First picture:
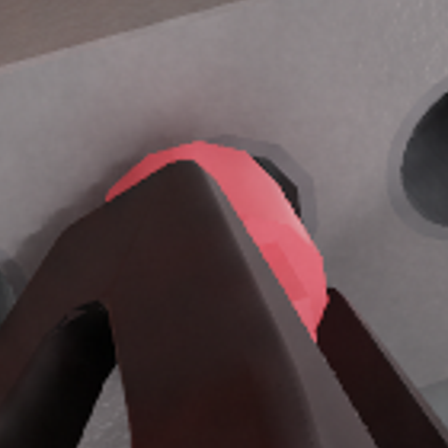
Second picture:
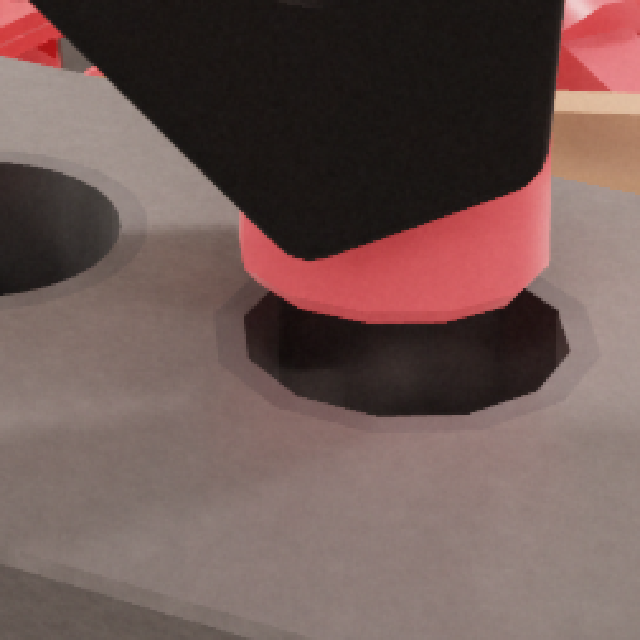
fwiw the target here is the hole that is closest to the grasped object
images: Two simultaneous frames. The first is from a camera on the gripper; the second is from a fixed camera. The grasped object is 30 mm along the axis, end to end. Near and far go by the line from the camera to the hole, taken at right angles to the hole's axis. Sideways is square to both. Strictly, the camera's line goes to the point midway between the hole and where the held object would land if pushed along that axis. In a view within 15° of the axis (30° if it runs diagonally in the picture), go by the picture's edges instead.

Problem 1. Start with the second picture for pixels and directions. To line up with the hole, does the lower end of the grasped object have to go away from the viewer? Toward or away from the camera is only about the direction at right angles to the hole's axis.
no

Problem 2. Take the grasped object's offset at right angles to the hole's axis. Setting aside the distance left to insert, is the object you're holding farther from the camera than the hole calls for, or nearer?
Farther

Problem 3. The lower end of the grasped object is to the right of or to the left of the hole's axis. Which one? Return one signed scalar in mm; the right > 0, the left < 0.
-1

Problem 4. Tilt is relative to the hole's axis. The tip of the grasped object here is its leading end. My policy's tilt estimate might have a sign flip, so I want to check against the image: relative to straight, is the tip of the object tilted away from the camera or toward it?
The tip is tilted toward the camera.

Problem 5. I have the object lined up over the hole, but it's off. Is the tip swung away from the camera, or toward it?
Toward the camera.
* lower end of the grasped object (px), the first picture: [187, 223]
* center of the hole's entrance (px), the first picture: [211, 234]
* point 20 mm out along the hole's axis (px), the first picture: [285, 375]
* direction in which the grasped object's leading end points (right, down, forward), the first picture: [-0.21, -0.43, 0.88]
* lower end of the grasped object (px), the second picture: [391, 266]
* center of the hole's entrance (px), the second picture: [405, 333]
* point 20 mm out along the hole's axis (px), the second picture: [412, 2]
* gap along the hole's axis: 2 mm
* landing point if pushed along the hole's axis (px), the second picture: [391, 297]
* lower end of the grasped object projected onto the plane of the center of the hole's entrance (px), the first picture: [181, 212]

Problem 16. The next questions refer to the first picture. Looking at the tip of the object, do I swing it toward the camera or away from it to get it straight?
Toward

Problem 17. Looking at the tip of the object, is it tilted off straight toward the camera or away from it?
Away

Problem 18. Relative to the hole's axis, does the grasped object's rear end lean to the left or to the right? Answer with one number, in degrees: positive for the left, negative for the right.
+1

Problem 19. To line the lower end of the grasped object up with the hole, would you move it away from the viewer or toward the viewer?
away

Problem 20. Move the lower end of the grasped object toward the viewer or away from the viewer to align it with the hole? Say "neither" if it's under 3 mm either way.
away
